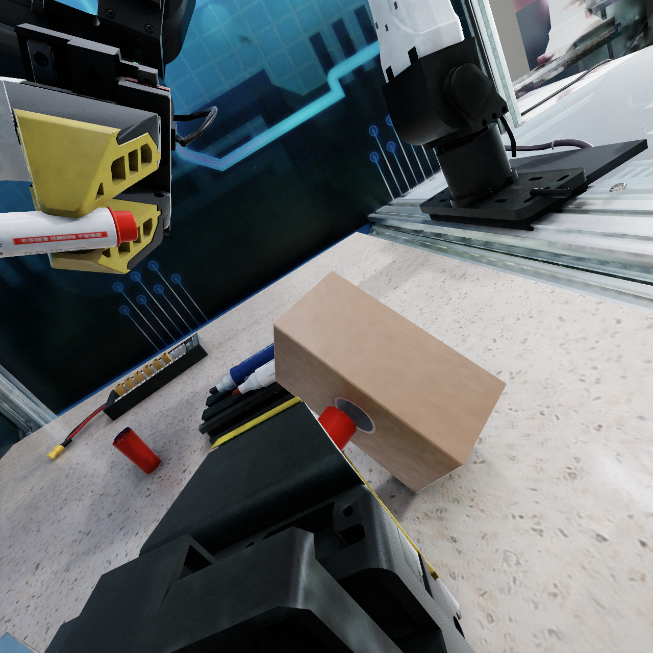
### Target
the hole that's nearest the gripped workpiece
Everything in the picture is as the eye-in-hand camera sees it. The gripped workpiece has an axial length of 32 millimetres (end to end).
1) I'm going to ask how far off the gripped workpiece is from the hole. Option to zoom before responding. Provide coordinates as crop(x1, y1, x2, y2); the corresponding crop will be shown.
crop(310, 380, 410, 480)
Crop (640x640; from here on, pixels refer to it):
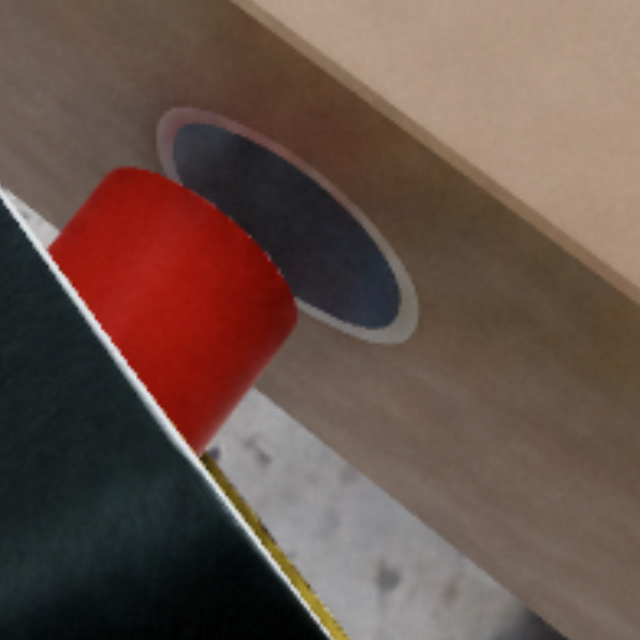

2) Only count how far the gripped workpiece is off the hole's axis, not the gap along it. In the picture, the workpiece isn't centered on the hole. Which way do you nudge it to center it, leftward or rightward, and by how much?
Rightward, 3.3 mm

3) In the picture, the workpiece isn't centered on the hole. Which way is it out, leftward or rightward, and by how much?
Leftward, 3.3 mm

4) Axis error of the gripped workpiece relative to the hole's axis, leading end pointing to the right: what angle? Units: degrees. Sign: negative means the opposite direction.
-1

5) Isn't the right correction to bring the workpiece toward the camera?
Yes

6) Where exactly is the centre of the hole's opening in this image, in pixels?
(283, 226)

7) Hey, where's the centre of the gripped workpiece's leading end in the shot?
(200, 250)

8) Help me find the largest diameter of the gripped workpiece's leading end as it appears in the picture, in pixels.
242 px

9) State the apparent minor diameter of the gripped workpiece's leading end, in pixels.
87 px

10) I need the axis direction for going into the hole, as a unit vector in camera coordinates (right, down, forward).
[0.61, -0.62, 0.49]

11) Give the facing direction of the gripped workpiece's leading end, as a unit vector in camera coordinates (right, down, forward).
[0.60, -0.62, 0.50]

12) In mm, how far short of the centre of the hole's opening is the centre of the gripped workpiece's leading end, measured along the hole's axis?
3.8 mm

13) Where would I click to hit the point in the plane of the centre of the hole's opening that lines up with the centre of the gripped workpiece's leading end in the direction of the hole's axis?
(234, 206)

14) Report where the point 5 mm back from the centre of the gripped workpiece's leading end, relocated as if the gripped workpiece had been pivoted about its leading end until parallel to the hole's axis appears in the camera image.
(154, 308)
